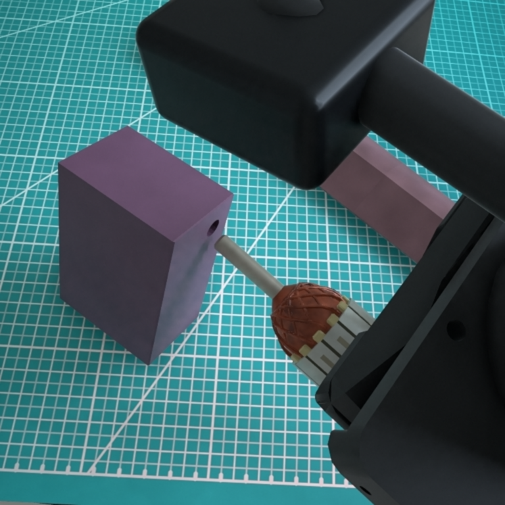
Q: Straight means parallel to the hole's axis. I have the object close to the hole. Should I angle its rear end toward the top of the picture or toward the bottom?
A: Top

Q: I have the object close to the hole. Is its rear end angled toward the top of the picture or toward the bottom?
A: Bottom

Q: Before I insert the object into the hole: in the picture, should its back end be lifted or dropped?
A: Lifted

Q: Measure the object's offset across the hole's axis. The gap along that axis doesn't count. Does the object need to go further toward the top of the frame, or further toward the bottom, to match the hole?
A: Further toward the top

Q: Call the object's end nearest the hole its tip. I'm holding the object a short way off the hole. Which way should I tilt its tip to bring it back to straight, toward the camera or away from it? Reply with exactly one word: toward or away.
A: away

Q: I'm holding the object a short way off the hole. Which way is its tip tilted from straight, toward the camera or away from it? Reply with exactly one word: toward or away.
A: toward

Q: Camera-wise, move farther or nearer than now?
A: Nearer
